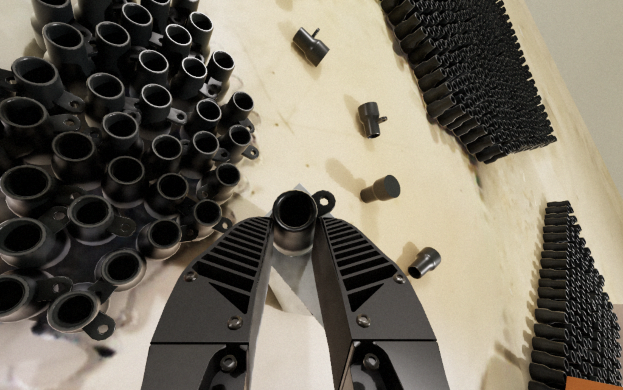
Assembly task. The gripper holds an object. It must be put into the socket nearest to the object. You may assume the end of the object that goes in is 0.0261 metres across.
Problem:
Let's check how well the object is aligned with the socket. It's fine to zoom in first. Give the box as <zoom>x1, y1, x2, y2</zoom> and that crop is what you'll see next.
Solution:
<zoom>210, 180, 340, 310</zoom>
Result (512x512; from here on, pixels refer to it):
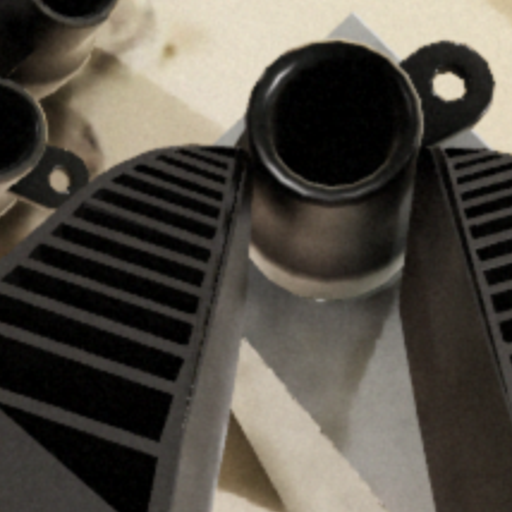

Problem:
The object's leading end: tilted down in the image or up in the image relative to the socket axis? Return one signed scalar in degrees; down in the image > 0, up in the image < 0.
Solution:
3

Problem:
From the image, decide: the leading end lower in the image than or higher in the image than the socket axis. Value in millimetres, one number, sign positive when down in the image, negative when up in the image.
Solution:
0.6

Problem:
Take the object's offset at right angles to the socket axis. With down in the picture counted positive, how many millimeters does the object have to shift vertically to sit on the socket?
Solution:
-0.6 mm

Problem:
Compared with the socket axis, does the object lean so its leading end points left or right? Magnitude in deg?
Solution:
14° left
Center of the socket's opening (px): (338, 204)
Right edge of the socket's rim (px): (434, 201)
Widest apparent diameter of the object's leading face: 190 px
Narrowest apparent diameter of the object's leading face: 184 px
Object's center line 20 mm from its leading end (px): (332, 169)
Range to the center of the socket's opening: 15.3 cm
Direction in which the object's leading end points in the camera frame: [-0.07, 0.34, 0.94]
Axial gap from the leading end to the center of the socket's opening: 4.1 mm
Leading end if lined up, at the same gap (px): (332, 199)
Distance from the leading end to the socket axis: 0.7 mm
